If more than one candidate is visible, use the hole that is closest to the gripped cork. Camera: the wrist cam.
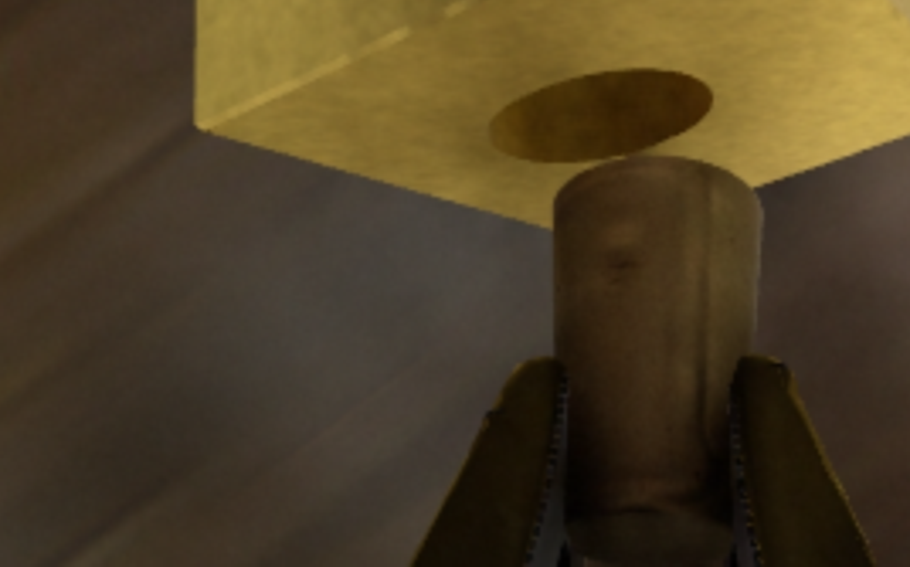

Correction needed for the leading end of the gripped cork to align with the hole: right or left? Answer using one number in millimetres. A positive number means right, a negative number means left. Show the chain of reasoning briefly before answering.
Leading end at (657, 212), hole at (601, 119)
Gap along the axis ≈ 10.8 mm
Pushed straight in, it lands at (638, 114)
Its miss has a component of 37.6 px right
Scale that way ≈ 9.62 px/mm
Offset = 37.6 / 9.62 = 3.9 mm
=> -3.9
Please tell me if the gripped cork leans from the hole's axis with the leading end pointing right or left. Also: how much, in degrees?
Right, 11 deg
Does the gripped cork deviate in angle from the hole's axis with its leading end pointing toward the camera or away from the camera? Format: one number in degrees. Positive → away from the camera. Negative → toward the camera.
15
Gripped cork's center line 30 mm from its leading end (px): (650, 530)
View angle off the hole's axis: 68 deg
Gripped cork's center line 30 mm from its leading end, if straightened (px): (720, 540)
